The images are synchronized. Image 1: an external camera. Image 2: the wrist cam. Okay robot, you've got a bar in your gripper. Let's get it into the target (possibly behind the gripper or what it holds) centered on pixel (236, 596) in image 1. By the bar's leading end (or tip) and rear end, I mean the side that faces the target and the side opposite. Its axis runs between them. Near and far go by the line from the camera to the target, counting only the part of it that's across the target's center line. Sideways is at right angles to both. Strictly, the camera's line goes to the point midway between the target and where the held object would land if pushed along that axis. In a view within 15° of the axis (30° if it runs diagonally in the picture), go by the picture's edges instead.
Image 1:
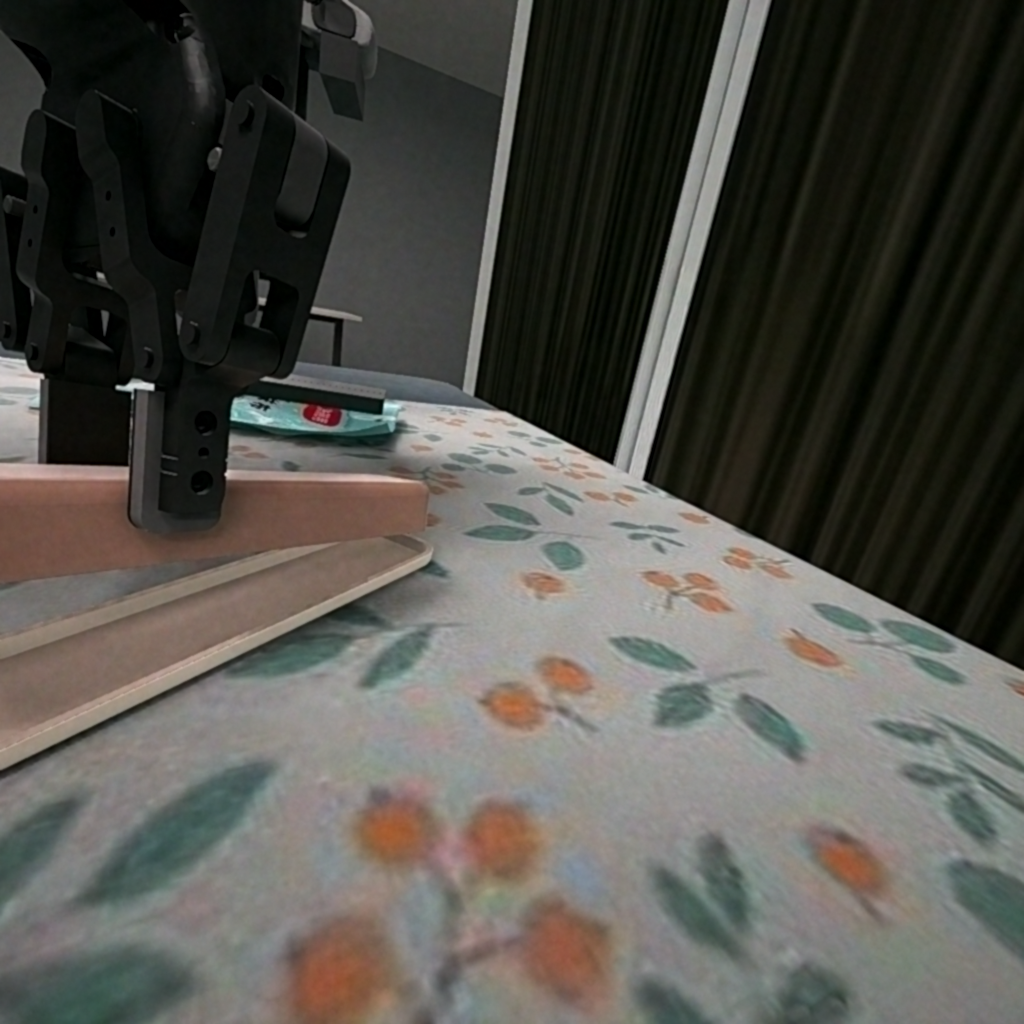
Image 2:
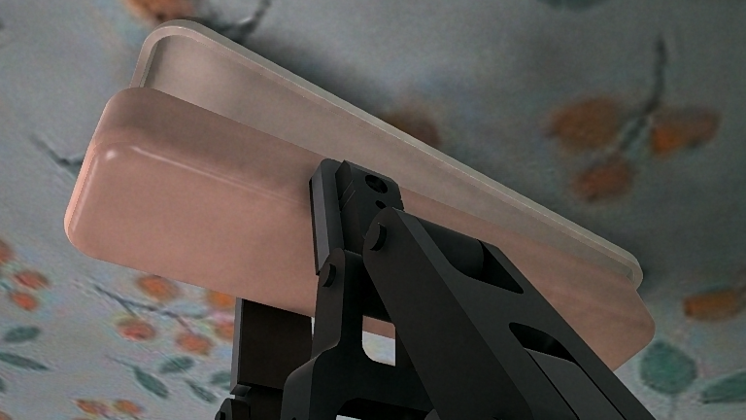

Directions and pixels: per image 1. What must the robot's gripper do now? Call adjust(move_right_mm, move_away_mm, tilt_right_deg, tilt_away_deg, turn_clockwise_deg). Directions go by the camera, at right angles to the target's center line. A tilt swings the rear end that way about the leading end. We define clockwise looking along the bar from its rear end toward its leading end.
adjust(2.4, -1.4, -3, -13, -1)
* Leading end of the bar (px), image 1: [228, 539]
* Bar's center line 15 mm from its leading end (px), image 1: [231, 498]
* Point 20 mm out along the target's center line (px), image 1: [236, 548]
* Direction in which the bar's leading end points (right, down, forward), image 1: [-0.11, 0.99, 0.11]
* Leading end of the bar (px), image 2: [399, 245]
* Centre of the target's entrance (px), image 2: [403, 205]
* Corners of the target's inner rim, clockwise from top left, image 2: [161, 21], [647, 276], [567, 330], [127, 124]
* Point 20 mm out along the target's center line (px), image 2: [399, 245]
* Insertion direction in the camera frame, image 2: [0.10, -0.69, 0.72]
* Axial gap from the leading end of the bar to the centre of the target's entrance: 22.7 mm
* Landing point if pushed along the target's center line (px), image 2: [404, 199]
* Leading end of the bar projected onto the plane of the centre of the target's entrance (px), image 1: [228, 595]
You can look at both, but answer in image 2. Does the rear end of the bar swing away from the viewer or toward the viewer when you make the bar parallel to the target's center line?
Away
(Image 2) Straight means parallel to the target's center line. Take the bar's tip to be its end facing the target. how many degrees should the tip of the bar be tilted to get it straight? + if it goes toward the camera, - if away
+3°
